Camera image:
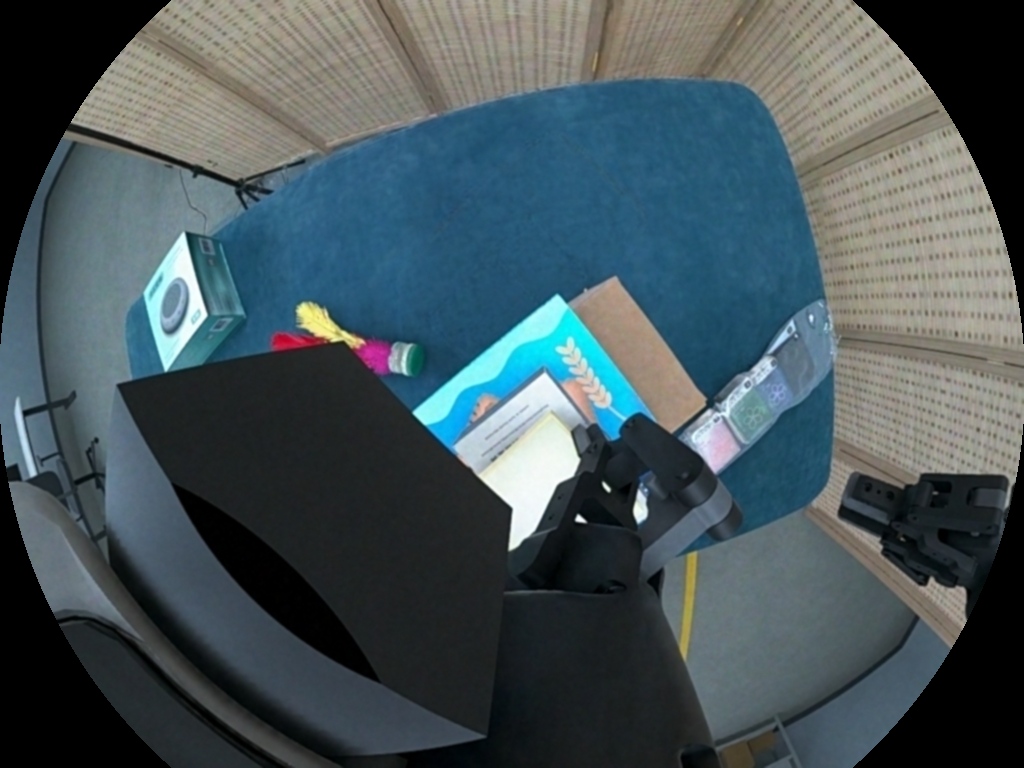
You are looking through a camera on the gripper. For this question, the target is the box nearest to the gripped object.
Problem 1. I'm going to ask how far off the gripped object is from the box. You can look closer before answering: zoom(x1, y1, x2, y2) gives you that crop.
zoom(350, 290, 750, 690)
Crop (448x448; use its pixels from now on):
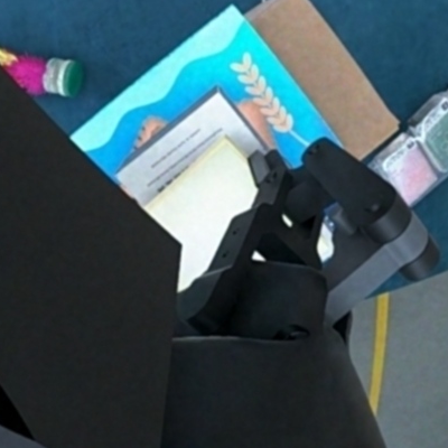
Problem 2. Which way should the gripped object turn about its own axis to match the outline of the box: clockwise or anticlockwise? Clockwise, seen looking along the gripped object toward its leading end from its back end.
Clockwise
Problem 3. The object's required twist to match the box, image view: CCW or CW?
CW
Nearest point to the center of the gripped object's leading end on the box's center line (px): (234,218)
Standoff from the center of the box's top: 2.1 mm
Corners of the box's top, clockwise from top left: (112,175), (219,90), (343,247), (244,313)
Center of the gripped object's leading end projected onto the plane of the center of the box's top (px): (224,228)
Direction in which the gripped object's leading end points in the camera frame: [0.05, -0.18, 0.98]
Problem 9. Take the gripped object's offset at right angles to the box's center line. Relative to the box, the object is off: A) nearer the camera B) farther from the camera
B
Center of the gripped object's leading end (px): (224,230)
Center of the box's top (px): (234,216)
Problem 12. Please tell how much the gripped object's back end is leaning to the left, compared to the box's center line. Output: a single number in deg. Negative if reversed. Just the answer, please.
-1
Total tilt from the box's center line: 1°
